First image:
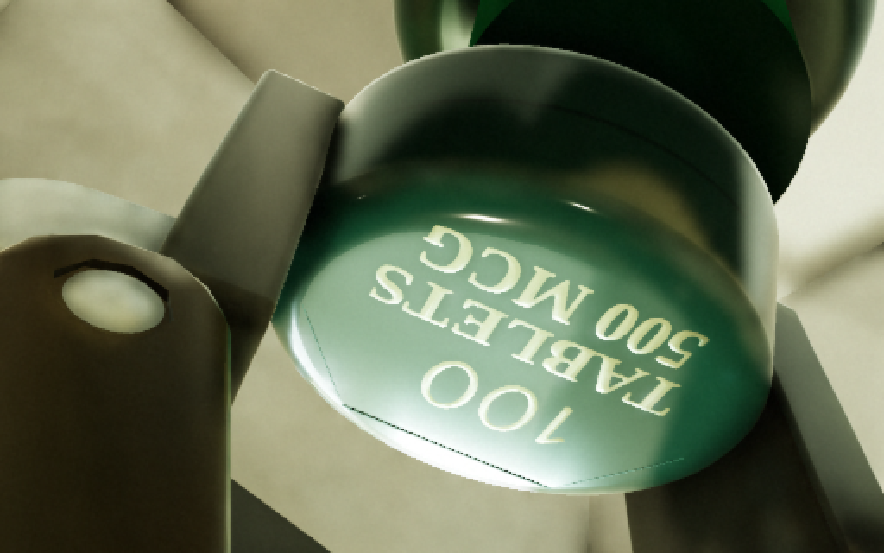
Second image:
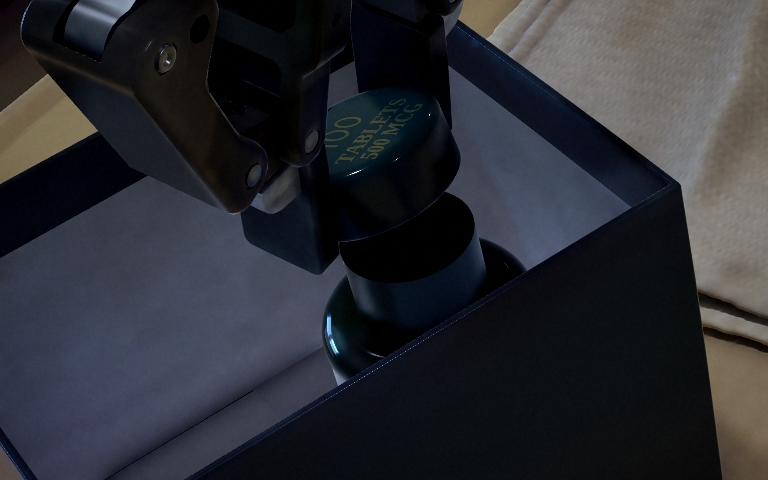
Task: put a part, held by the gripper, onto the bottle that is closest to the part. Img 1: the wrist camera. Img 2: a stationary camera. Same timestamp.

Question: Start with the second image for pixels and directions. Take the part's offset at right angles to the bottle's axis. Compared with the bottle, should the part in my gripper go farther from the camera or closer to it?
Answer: It should go closer to the camera.
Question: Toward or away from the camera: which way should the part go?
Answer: Toward the camera
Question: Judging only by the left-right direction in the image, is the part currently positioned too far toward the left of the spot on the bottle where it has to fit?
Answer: Yes
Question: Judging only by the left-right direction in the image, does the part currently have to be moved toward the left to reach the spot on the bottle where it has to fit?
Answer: No
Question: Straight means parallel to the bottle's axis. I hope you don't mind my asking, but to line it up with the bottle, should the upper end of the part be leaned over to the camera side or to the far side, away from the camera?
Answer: Camera side
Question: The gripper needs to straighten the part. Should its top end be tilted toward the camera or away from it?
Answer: toward
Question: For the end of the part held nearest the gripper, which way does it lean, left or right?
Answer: left
